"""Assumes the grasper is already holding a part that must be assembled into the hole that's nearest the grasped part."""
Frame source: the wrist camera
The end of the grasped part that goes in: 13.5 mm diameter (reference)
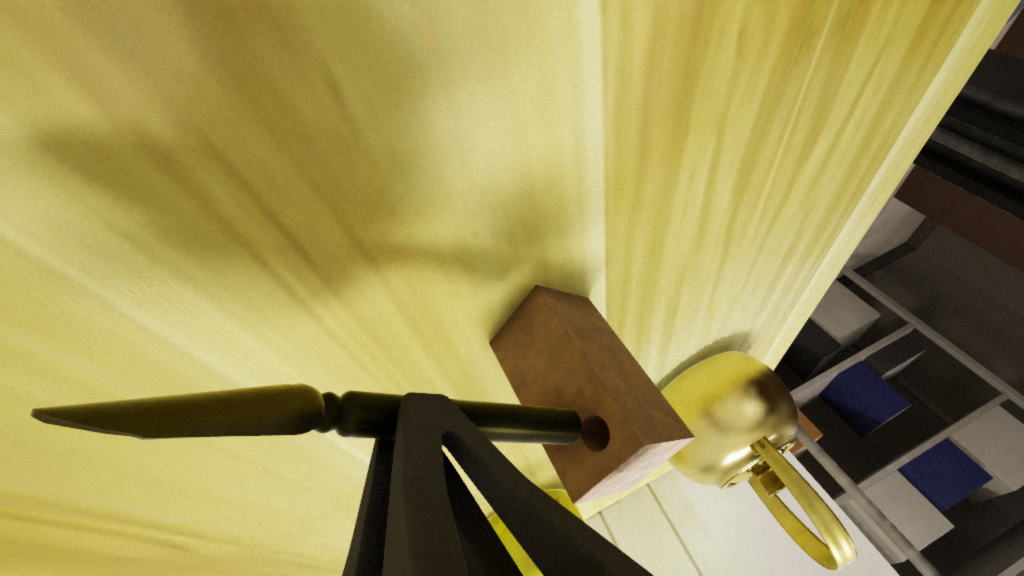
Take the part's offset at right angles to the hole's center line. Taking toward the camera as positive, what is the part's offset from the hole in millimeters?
-3.7 mm

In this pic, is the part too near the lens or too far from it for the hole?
Too far

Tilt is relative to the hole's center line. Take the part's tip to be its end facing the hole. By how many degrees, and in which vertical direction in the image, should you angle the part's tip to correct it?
4° up

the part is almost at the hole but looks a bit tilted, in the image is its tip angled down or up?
its tip is angled down.

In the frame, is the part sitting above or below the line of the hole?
Above

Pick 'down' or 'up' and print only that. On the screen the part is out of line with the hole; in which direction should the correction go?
down
